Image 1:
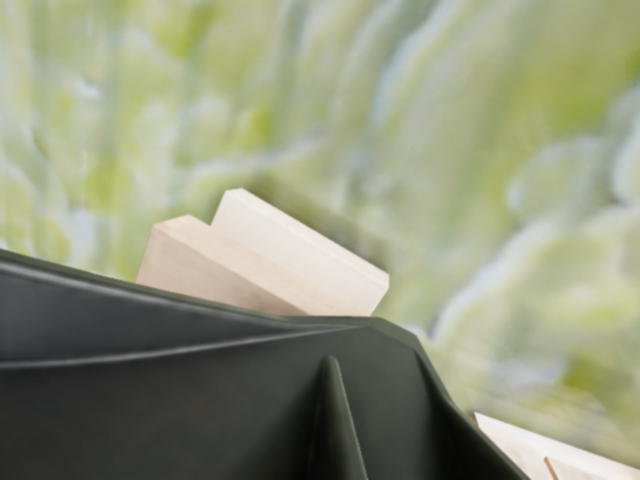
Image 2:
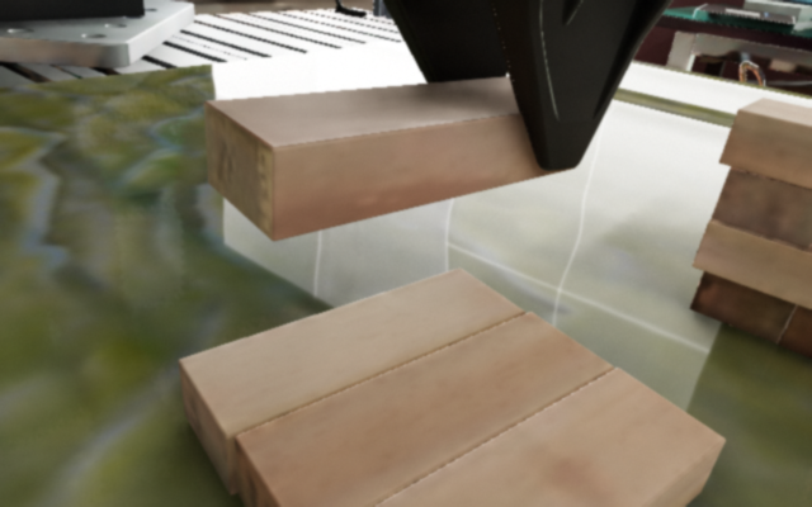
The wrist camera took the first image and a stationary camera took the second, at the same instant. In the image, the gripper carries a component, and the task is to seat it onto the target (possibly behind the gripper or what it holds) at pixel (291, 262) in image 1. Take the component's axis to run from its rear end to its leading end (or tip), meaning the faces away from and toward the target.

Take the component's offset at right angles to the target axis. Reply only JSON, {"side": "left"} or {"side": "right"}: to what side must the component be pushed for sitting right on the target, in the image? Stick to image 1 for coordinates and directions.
{"side": "left"}

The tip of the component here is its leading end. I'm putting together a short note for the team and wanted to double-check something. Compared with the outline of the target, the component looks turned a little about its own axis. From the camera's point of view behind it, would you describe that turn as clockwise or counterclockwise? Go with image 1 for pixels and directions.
Counterclockwise

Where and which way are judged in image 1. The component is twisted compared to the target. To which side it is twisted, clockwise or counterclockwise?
Counterclockwise

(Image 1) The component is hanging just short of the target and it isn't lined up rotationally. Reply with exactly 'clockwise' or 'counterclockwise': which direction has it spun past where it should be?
counterclockwise

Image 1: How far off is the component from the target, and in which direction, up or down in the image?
3 mm down

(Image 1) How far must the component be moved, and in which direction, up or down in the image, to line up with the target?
3 mm up
